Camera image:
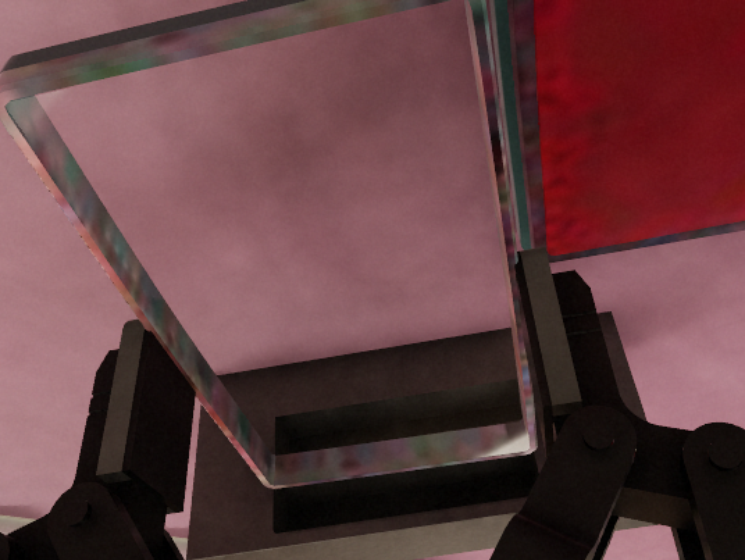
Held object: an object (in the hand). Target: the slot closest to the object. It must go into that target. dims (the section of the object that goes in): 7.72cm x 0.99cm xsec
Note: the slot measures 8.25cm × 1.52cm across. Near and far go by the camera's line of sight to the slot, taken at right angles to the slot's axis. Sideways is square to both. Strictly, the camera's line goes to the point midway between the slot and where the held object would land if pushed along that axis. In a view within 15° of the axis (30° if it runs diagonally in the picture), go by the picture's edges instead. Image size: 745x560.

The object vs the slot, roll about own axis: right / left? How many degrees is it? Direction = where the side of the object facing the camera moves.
left, 0.9°

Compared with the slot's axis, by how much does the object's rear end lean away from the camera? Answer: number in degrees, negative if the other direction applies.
4.6

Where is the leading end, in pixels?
(398, 458)

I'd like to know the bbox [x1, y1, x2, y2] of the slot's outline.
[272, 448, 543, 534]

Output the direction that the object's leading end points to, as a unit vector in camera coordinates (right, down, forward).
[0.16, 0.64, 0.75]

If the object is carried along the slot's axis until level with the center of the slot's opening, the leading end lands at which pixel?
(410, 489)

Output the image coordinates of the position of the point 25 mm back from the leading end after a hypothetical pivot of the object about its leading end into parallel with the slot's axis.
(382, 415)
